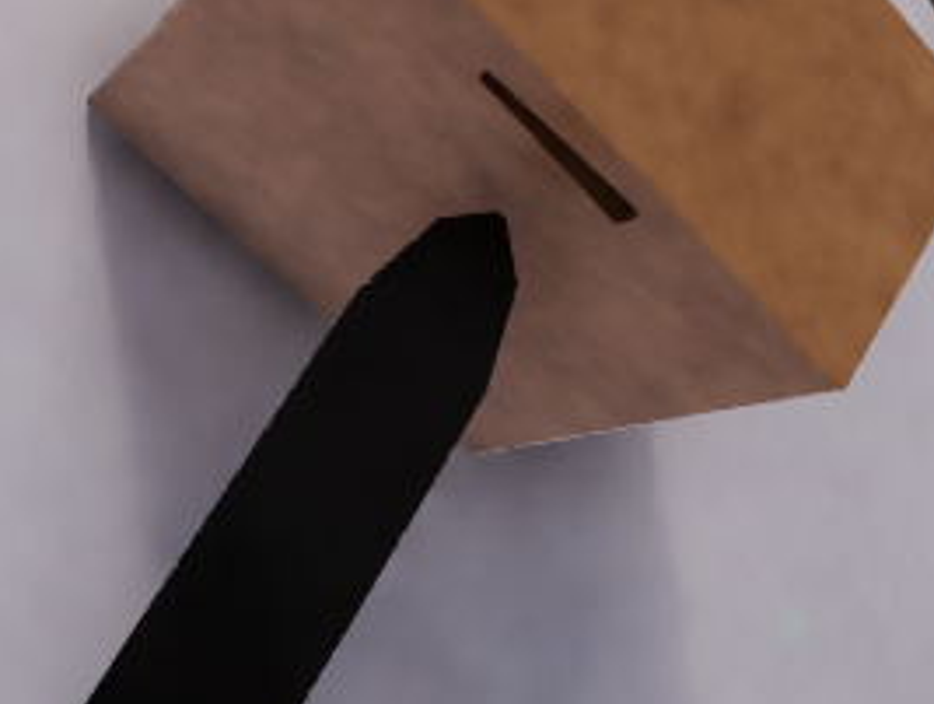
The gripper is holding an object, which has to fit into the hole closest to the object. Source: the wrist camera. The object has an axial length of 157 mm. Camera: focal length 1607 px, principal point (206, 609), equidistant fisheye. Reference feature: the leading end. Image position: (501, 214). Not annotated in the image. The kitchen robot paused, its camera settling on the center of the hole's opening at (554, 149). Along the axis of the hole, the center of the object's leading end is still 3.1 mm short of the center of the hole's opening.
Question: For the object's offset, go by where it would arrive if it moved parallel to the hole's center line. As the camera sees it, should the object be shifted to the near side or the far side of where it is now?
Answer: the near side

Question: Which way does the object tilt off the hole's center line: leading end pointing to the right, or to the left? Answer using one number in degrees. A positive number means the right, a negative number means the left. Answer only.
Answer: -4

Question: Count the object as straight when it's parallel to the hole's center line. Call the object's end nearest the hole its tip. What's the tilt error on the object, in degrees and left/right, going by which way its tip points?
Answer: 4° left
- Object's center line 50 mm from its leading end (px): (225, 650)
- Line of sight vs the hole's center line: 57°
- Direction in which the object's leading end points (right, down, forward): [0.53, -0.82, 0.20]
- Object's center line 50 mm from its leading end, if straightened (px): (193, 626)
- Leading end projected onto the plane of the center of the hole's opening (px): (517, 192)
